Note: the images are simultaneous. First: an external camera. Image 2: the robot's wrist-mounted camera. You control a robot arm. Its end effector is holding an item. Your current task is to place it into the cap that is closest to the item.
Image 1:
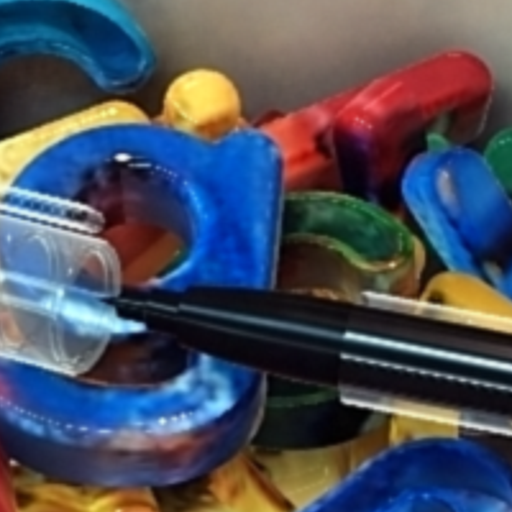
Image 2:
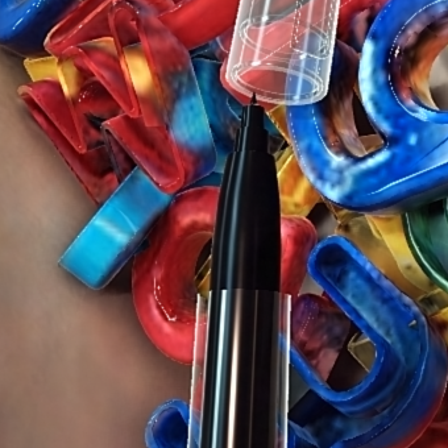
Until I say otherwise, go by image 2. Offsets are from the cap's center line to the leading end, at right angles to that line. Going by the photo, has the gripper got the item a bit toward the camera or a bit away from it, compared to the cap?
A bit toward the camera, 1.5 mm.
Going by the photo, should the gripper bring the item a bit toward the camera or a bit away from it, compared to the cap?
A bit away from the camera, 1.5 mm.
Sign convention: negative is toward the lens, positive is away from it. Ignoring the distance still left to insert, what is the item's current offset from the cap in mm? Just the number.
-1.5
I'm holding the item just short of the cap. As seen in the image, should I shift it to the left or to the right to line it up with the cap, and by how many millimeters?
To the right, 2.1 mm
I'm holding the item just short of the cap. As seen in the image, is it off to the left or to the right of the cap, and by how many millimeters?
To the left, 2.1 mm
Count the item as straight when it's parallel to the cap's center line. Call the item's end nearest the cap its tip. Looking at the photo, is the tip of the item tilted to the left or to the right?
To the left.
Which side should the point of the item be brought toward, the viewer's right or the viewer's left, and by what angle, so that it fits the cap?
The viewer's right, 7°
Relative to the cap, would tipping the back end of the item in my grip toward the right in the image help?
No
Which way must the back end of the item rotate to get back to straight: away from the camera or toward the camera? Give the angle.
Away from the camera, 2°
